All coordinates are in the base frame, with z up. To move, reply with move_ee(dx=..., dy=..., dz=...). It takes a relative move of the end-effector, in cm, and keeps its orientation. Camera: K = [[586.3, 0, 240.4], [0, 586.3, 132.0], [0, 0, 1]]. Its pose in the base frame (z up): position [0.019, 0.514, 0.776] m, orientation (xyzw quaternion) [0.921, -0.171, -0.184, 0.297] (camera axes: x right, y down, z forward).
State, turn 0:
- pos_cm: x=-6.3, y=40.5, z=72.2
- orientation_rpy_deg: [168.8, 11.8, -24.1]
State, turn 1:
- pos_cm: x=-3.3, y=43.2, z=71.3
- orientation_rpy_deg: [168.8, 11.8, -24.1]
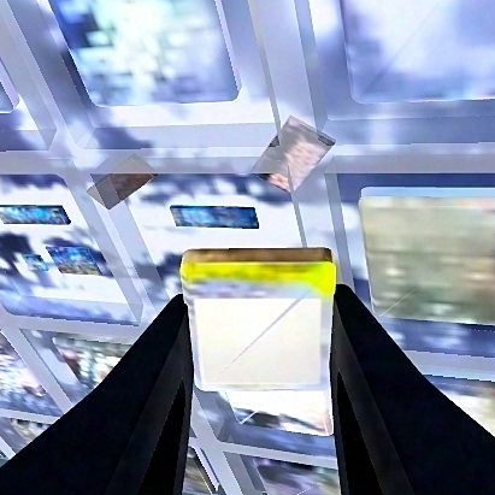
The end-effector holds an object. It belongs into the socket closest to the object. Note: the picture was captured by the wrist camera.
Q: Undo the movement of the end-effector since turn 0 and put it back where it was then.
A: move_ee(dx=-3.0, dy=-2.7, dz=0.9)

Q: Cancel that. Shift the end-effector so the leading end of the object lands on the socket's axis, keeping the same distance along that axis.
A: move_ee(dx=-0.8, dy=0.8, dz=0.0)
